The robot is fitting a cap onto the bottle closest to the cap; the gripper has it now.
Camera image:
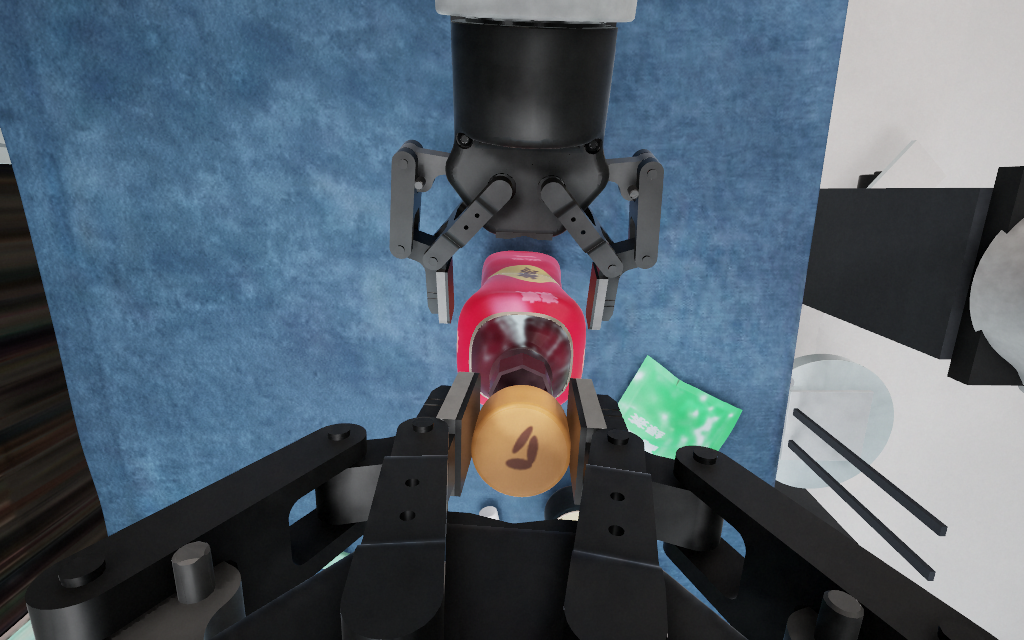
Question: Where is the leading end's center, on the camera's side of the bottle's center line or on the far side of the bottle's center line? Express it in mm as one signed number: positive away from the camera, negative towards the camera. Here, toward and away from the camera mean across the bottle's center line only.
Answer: -0.6

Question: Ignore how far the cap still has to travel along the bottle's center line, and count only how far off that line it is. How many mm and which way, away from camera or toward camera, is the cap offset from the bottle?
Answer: 0.6 mm toward the camera.

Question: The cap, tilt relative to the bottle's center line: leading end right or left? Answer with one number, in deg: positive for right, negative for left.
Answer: 1

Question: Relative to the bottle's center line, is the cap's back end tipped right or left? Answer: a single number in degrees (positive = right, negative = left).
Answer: -1

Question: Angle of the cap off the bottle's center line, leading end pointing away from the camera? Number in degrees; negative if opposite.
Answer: 6

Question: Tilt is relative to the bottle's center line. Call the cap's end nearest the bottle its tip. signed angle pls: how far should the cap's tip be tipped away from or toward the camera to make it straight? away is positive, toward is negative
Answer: -6°

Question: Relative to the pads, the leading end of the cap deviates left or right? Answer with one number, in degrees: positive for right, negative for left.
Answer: -1

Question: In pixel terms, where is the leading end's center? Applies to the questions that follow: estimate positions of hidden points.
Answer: (522, 428)

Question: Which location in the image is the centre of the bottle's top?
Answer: (520, 395)

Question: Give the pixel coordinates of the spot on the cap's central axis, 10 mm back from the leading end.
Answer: (521, 441)

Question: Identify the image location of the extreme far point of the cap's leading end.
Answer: (522, 472)

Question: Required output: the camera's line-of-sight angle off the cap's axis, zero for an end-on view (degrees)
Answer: 22

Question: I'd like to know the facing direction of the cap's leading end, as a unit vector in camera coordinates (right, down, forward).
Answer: [0.04, -0.16, 0.99]

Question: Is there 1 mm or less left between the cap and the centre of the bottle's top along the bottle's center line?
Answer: no

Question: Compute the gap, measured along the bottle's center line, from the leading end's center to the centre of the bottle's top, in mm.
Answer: 28.8

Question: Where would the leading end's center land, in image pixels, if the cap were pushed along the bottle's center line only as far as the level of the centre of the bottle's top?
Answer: (521, 393)

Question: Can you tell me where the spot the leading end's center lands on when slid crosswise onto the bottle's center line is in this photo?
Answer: (521, 430)
